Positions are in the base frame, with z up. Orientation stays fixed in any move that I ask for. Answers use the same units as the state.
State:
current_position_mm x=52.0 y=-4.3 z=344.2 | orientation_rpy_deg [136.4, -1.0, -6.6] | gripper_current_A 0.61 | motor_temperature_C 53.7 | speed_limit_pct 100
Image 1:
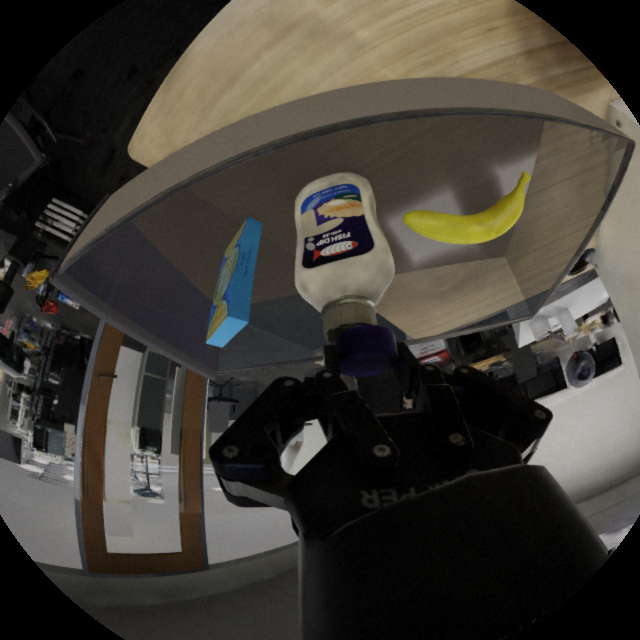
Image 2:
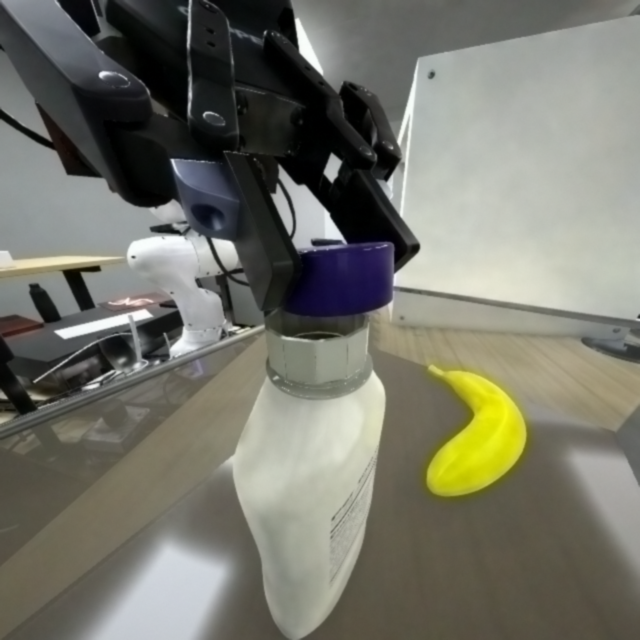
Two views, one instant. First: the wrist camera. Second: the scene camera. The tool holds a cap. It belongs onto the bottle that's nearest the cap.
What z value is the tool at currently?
344.2
